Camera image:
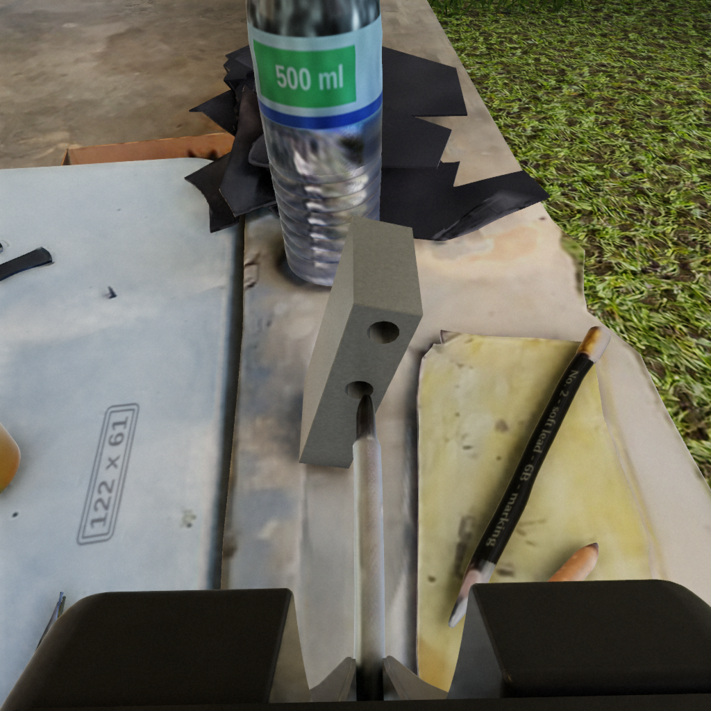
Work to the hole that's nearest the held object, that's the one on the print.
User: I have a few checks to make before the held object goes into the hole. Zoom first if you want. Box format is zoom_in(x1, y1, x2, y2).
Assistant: zoom_in(290, 380, 420, 510)
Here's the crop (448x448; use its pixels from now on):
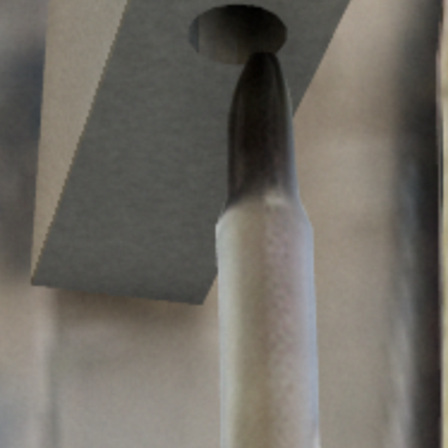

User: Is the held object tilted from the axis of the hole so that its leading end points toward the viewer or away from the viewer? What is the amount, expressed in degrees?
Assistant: Away, 4°

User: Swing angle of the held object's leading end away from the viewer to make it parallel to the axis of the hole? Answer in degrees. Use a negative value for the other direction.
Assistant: -4

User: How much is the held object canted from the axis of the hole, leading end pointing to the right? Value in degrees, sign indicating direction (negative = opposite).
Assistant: 1
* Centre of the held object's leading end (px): (263, 58)
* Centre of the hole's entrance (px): (236, 35)
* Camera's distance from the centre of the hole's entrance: 21.2 cm
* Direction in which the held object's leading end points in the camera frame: [0.01, -0.71, 0.70]
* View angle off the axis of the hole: 53°
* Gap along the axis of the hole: 1.7 mm
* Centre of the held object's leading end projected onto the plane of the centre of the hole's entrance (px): (262, 46)
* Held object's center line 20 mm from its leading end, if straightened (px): (267, 211)
